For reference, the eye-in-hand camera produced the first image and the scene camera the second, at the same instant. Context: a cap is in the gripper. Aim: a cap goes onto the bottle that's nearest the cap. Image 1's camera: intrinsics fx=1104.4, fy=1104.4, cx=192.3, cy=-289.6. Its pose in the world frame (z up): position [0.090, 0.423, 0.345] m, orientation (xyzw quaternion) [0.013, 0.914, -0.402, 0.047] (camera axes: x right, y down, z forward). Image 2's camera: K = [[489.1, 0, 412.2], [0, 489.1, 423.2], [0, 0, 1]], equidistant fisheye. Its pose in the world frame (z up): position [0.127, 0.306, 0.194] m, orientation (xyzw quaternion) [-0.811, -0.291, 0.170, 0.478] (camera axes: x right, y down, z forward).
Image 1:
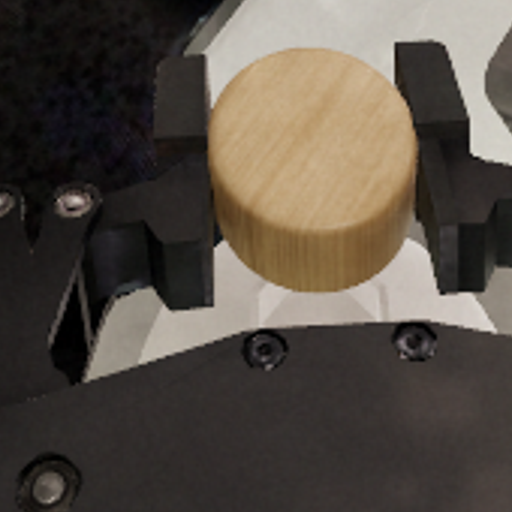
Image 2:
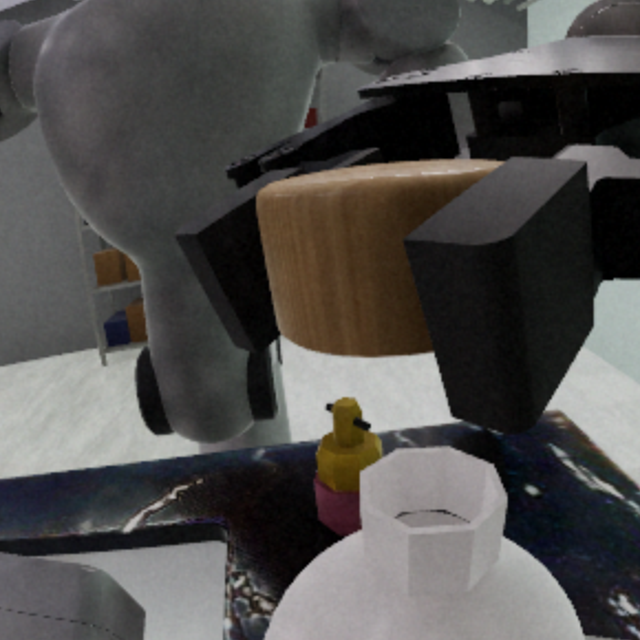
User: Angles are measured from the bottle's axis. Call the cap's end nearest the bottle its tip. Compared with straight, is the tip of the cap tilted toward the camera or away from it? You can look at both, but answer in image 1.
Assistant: The tip is tilted 6° toward the camera.

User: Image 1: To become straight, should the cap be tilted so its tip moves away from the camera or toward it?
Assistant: It should be tilted so its tip moves away from the camera.

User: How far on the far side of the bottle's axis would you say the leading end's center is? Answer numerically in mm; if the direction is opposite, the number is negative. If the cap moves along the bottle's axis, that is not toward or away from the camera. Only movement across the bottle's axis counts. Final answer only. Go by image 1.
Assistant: 7.0

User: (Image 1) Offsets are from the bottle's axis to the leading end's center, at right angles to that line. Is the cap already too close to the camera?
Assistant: No

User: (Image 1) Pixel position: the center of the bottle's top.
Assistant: (320, 318)

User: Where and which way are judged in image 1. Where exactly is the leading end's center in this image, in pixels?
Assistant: (312, 194)

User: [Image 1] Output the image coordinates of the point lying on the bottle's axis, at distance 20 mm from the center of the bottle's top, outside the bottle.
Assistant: (317, 270)

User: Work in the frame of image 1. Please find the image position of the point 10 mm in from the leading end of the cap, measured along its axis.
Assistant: (311, 156)

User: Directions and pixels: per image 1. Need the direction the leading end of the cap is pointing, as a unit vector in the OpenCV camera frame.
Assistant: [0.08, 0.80, 0.59]

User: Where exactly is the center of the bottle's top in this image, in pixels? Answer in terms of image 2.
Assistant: (431, 485)

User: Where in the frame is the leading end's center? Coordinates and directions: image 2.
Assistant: (400, 305)

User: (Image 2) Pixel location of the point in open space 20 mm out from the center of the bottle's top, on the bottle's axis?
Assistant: (434, 368)

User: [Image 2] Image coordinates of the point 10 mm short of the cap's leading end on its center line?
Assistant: (393, 225)

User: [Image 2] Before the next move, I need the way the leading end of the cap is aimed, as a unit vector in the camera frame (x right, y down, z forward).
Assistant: [0.07, 0.83, 0.55]

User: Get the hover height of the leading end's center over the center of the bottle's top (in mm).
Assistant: 30.5

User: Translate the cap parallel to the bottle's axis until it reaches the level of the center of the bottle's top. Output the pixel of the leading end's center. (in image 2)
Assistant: (402, 506)

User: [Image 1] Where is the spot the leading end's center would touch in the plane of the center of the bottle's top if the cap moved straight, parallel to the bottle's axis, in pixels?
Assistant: (316, 273)
